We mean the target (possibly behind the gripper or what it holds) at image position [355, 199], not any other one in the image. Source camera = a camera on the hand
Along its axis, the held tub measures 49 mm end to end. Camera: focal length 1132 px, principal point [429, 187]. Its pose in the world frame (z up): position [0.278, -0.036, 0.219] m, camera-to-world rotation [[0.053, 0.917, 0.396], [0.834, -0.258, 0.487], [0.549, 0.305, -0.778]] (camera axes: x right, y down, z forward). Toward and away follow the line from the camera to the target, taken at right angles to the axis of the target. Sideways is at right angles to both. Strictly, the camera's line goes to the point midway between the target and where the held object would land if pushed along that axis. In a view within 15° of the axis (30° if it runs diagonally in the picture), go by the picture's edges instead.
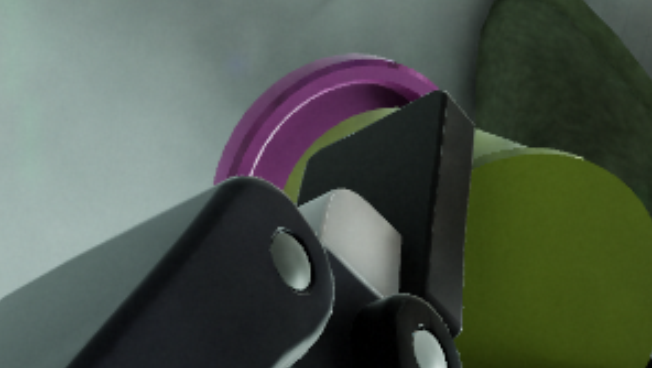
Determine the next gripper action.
Swing the held tub's back end 4° toward the top of the picture and 8° further from the camera, pivoting on its leading end. Move the held tub 0.30 cm further from the camera. Then push it straight in.
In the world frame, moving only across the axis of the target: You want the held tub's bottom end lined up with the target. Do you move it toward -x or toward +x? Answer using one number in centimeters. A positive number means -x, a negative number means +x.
-0.22
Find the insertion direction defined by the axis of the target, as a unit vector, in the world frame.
[0.00, 0.00, -1.00]
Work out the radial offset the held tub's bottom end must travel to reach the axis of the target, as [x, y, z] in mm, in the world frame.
[2.2, 2.1, 0.0]
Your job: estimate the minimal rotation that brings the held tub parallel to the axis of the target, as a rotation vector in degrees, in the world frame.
[-9, 2, 0]
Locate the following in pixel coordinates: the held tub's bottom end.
[380, 213]
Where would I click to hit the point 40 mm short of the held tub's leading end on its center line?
[490, 308]
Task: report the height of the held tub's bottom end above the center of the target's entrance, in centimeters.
1.23 cm
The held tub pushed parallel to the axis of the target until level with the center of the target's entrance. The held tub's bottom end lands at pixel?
[343, 191]
